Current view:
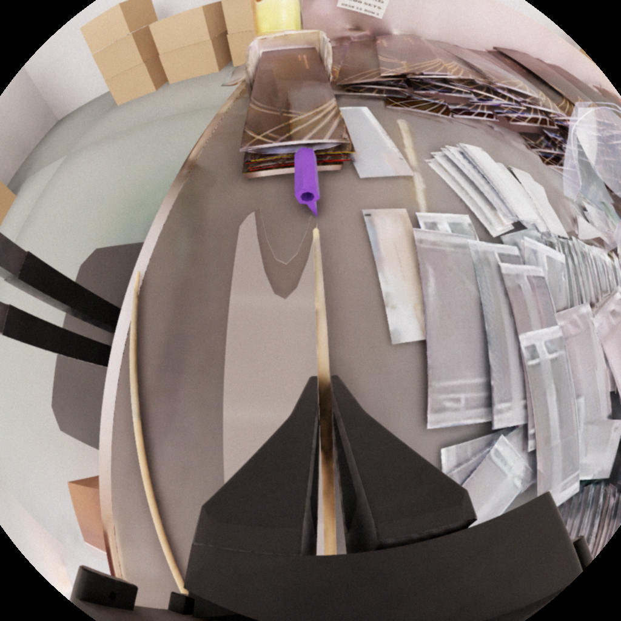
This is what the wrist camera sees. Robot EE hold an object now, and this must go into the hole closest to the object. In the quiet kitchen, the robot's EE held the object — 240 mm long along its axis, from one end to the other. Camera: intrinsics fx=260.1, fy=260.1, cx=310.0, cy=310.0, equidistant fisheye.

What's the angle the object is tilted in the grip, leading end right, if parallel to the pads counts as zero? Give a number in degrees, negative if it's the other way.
0
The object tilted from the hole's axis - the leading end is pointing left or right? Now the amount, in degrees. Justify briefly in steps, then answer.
Leading end at (315, 229)
50 mm back along its center line: (320, 309)
If it were straight, that would be at (320, 312)
The difference has a component of 0.4 px left
At about 2.09 px/mm, that's 0.4 / 2.09 = 0.2 mm
Its tail end leans asin(0.2 / 50) = 0° that way
Answer: 0°
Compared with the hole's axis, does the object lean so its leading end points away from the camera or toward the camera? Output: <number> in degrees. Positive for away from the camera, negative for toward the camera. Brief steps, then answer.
Leading end at (315, 229)
50 mm back along its center line: (320, 309)
If it were straight, that would be at (320, 312)
The difference has a component of 3.0 px toward the camera
At about 0.67 px/mm, that's 3.0 / 0.67 = 4.5 mm
Its tail end leans asin(4.5 / 50) = 5° that way, so its leading end points away from the camera
Answer: 5
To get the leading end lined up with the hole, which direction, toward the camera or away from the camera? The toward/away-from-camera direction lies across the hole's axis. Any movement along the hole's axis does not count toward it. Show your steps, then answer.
Leading end at (315, 229), hole at (307, 196)
Gap along the axis ≈ 24.7 mm
Pushed straight in, it lands at (313, 198)
Its miss has a component of 1.7 px away from the camera
Scale that way ≈ 1.09 px/mm
Offset = 1.7 / 1.09 = 1.6 mm
Answer: Toward
